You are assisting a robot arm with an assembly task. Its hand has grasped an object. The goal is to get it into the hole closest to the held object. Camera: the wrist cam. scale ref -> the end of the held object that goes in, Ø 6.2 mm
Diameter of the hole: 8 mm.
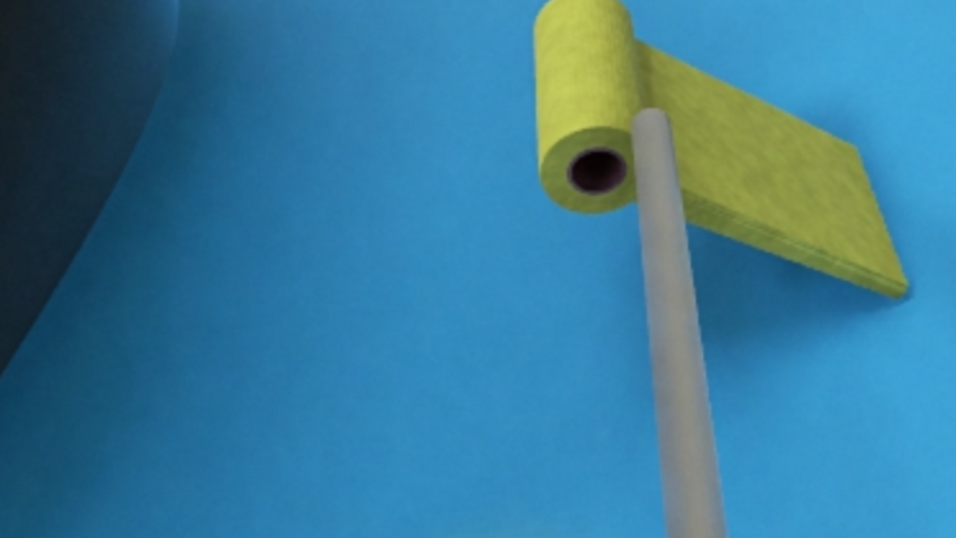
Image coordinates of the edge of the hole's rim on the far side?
[599, 191]
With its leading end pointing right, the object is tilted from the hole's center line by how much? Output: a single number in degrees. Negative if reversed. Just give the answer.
1
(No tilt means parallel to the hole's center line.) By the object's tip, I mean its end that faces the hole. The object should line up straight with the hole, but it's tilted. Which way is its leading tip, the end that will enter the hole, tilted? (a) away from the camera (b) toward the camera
a
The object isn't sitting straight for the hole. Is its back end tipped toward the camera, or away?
Toward
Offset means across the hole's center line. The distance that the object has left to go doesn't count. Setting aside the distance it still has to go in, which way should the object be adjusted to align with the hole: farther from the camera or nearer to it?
Farther
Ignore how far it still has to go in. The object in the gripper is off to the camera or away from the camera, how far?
To the camera, 8.9 mm.
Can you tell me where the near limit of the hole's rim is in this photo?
[594, 151]
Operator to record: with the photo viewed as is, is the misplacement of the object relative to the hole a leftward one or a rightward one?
Rightward
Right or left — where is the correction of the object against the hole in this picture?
Left
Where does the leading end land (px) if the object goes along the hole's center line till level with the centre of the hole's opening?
[650, 117]
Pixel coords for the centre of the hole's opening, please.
[597, 171]
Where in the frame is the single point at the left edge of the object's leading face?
[630, 126]
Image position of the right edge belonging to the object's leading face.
[670, 121]
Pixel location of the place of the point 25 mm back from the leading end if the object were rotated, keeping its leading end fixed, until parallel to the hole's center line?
[669, 237]
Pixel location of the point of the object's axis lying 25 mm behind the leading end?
[662, 224]
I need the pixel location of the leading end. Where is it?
[650, 123]
